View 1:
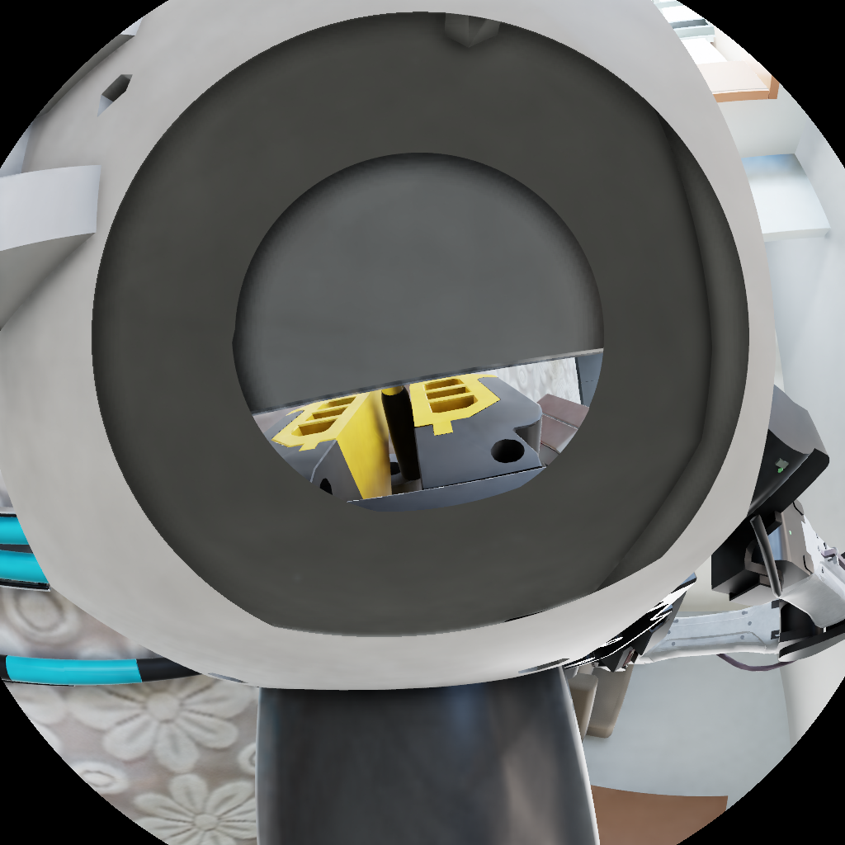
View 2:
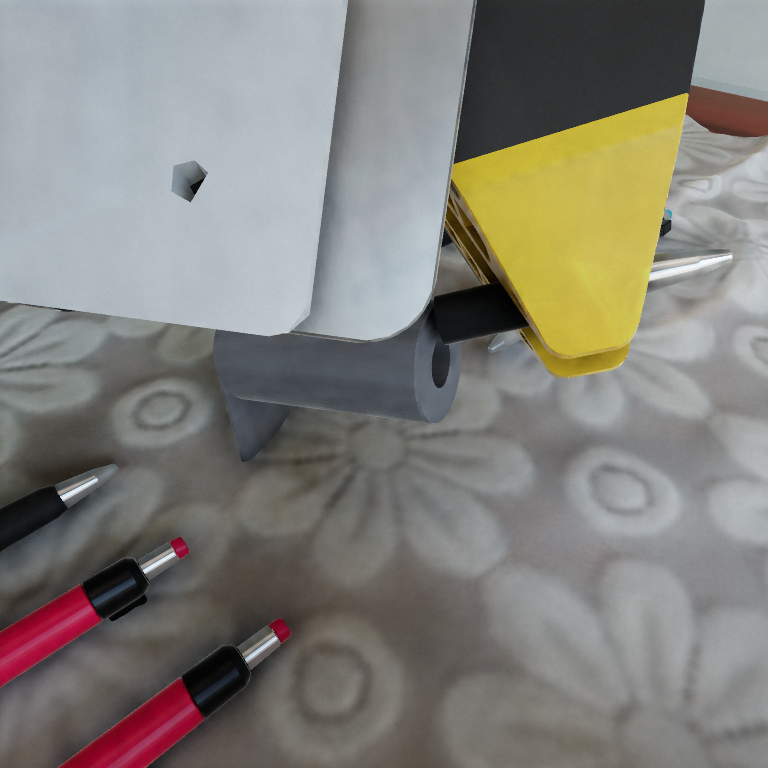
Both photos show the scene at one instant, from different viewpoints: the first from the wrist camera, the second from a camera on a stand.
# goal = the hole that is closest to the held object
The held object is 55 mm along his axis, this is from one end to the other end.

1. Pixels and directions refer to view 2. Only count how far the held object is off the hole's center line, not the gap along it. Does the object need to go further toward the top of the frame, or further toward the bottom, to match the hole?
Further toward the bottom
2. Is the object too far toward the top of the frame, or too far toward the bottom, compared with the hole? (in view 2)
Too far toward the top
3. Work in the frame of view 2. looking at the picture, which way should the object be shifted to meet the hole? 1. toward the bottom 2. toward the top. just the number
1
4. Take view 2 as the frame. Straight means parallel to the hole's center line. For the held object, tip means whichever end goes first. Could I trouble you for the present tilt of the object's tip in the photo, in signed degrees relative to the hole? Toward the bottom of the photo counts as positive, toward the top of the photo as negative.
+15°
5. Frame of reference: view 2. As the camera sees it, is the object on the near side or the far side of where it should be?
the near side
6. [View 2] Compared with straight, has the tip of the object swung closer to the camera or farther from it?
closer
